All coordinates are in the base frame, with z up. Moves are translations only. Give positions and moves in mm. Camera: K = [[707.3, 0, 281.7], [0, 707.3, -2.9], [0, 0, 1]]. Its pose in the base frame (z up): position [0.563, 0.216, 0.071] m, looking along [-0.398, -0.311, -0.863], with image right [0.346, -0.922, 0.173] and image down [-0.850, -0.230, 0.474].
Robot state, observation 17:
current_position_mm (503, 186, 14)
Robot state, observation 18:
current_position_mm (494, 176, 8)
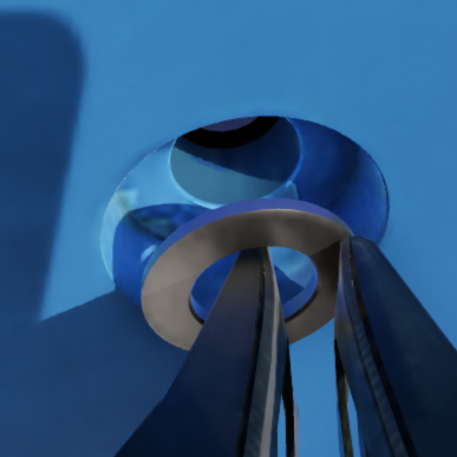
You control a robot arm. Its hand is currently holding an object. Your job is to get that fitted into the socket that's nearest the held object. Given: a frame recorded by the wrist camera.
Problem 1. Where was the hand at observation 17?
(503, 186, 14)
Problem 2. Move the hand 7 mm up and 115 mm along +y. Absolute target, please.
(494, 291, 15)
